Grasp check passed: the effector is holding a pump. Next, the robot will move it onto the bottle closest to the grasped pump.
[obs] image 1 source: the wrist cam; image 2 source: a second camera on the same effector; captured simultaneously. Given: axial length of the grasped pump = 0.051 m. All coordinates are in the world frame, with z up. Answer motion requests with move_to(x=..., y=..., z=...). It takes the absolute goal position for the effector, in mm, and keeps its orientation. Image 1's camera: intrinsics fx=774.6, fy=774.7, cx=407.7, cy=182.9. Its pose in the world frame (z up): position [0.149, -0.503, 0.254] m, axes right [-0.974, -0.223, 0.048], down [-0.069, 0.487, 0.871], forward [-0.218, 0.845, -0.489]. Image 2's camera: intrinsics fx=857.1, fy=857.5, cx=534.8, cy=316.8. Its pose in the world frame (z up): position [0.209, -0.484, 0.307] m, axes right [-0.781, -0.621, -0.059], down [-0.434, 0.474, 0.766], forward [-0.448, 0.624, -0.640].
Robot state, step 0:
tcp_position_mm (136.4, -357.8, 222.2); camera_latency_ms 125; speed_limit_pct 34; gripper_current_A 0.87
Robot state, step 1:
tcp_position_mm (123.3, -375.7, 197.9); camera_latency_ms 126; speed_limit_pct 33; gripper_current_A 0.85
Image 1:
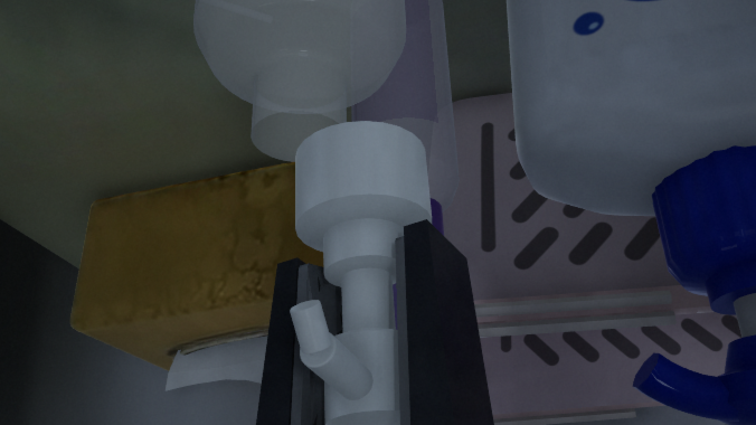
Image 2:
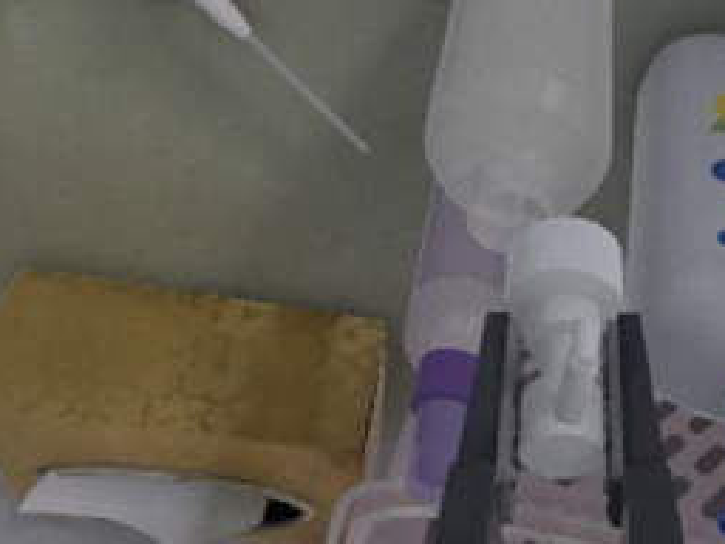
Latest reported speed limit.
33%
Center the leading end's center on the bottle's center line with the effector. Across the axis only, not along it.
move_to(x=134.6, y=-369.5, z=197.9)
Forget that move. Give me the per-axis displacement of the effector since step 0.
(-13.1, -17.9, -24.3)
